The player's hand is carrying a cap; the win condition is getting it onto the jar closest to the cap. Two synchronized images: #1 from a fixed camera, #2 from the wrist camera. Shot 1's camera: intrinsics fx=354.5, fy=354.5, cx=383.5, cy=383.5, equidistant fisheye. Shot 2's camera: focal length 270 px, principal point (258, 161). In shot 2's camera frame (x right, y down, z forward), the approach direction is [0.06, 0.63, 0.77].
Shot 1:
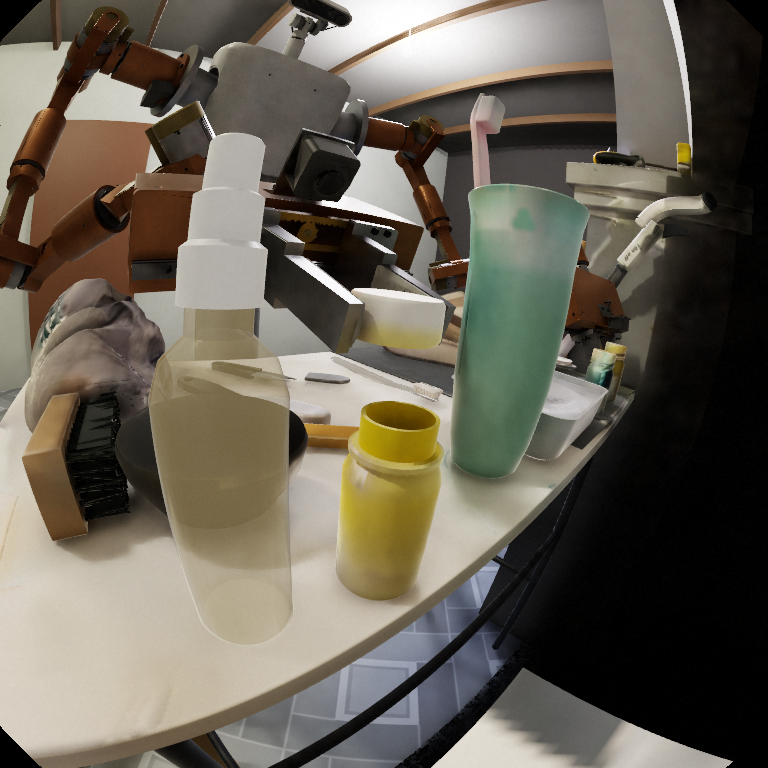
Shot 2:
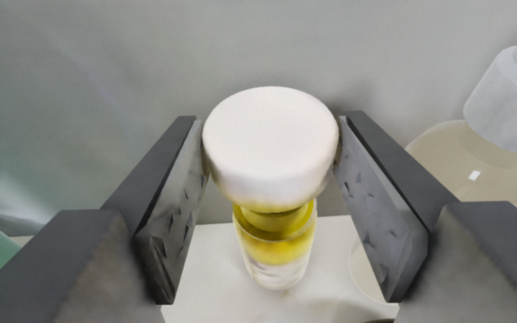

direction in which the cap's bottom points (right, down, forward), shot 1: [-0.13, 0.94, 0.33]
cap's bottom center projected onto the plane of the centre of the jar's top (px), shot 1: (383, 405)
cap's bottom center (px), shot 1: (392, 336)
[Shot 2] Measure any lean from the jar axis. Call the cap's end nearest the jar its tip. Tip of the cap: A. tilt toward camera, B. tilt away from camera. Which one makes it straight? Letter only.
B
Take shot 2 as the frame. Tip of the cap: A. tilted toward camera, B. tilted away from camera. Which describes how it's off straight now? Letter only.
A
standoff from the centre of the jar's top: 23.7 mm
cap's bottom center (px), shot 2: (270, 163)
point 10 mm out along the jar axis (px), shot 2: (272, 167)
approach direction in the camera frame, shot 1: [-0.12, 0.95, 0.29]
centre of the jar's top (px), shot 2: (273, 184)
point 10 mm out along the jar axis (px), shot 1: (405, 385)
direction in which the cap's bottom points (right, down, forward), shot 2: [0.04, 0.66, 0.75]
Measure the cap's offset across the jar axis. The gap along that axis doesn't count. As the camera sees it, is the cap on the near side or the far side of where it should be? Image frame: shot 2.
the near side
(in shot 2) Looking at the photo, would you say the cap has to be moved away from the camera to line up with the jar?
Yes
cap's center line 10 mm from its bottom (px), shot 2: (269, 135)
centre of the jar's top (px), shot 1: (401, 414)
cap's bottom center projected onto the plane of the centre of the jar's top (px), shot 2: (272, 207)
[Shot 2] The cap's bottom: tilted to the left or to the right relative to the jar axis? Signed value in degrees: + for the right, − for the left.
-1
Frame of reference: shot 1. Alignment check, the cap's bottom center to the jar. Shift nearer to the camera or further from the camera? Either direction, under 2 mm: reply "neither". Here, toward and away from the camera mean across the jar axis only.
nearer
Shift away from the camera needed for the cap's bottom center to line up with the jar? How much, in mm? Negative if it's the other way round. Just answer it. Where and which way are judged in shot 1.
-7.1
